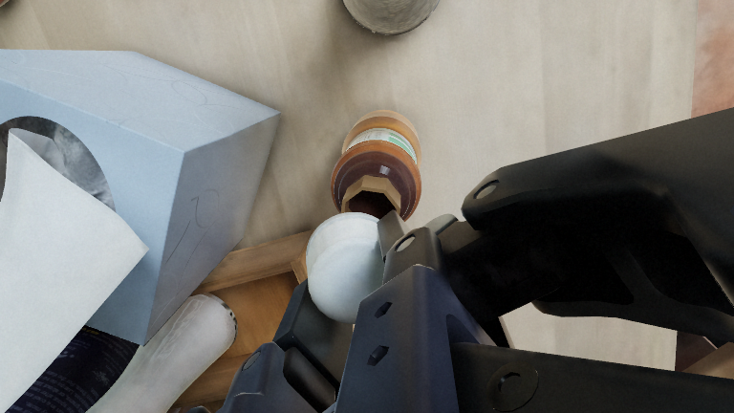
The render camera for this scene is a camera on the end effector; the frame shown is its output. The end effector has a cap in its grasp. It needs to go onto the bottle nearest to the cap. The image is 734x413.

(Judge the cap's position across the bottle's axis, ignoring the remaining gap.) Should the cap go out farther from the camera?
No
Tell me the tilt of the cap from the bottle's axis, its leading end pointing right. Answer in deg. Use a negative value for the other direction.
-11
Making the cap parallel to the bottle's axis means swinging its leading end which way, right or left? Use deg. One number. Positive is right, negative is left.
+11
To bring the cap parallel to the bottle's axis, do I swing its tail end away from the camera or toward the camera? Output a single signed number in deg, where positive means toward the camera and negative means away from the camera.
-4
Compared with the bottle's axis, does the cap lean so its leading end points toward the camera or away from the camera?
Away
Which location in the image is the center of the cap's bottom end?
[352, 254]
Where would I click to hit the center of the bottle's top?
[369, 215]
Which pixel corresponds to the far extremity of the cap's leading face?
[343, 294]
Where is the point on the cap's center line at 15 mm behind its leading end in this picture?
[356, 277]
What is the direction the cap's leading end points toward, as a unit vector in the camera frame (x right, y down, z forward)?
[-0.11, -0.32, 0.94]
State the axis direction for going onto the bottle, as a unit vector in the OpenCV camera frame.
[0.08, -0.35, 0.93]
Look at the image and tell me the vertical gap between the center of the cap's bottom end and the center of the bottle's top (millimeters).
29 mm
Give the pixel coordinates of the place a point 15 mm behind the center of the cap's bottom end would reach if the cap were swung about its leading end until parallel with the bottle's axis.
[346, 278]
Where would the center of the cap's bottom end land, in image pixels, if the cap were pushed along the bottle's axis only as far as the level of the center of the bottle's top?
[360, 221]
